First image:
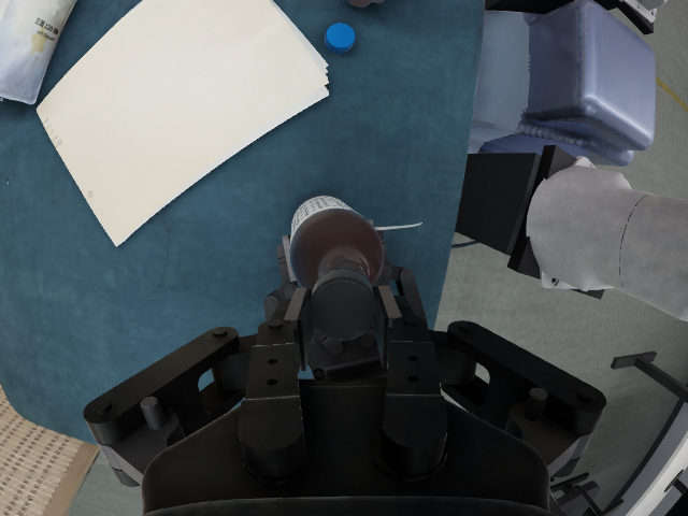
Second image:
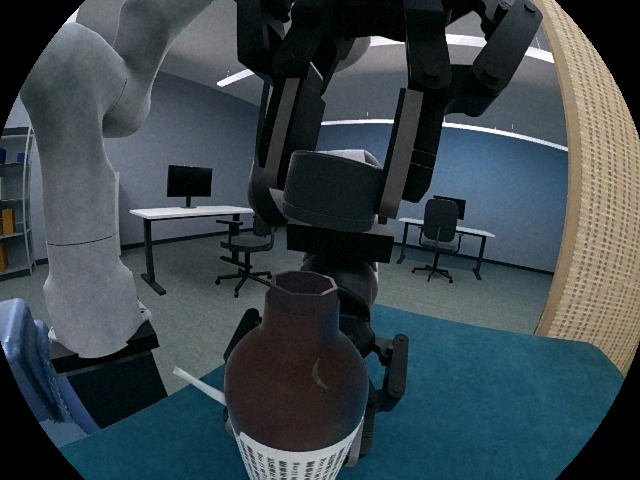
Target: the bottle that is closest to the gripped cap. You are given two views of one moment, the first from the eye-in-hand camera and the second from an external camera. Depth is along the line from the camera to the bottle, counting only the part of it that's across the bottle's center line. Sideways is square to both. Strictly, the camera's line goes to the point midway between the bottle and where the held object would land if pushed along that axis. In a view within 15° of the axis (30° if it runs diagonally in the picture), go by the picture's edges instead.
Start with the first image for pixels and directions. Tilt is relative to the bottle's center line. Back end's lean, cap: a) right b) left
b
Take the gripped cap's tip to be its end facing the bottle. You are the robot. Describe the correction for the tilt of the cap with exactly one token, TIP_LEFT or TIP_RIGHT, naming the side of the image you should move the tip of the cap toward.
TIP_LEFT
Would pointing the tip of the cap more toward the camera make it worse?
No
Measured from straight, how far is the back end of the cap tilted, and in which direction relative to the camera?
7°, toward the camera
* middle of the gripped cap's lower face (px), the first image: (343, 297)
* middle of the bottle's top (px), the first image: (348, 280)
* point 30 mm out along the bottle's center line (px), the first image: (358, 301)
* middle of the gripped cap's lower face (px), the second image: (326, 217)
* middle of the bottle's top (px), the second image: (303, 281)
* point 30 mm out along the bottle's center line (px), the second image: (310, 194)
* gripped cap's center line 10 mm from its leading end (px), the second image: (333, 187)
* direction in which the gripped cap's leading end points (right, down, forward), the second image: [-0.20, 0.93, 0.30]
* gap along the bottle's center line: 23.2 mm
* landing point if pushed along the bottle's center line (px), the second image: (320, 285)
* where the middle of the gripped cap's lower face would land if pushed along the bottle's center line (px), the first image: (337, 281)
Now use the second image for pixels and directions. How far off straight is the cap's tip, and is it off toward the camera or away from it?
7°, away from the camera
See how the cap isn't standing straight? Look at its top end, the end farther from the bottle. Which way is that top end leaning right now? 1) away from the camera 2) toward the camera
2
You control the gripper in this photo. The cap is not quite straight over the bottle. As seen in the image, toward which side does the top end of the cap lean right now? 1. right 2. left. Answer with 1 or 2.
1
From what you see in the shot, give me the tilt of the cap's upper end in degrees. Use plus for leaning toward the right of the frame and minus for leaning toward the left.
7°
